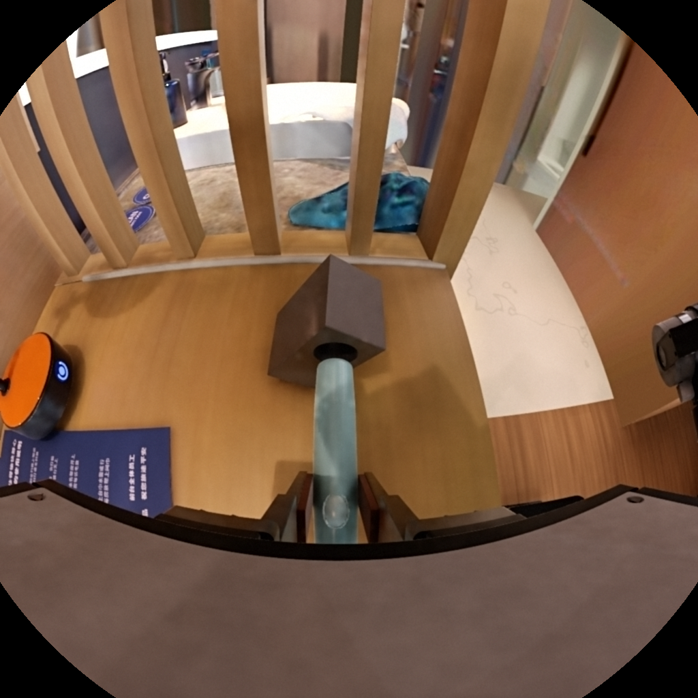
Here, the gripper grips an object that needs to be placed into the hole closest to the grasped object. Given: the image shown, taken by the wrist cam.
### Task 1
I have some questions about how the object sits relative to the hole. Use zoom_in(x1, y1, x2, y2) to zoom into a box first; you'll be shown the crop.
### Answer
zoom_in(250, 280, 440, 470)
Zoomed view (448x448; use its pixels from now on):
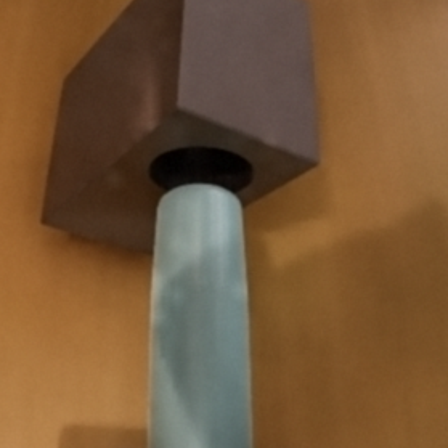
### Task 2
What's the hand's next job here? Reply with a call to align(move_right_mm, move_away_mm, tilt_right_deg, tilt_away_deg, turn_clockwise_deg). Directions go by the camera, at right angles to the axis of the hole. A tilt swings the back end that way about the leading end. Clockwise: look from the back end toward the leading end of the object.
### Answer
align(0.2, 3.1, -2, 0, 0)
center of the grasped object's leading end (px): (199, 198)
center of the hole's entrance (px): (201, 174)
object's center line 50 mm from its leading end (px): (199, 408)
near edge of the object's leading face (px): (200, 180)
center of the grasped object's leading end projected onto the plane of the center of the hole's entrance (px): (200, 167)
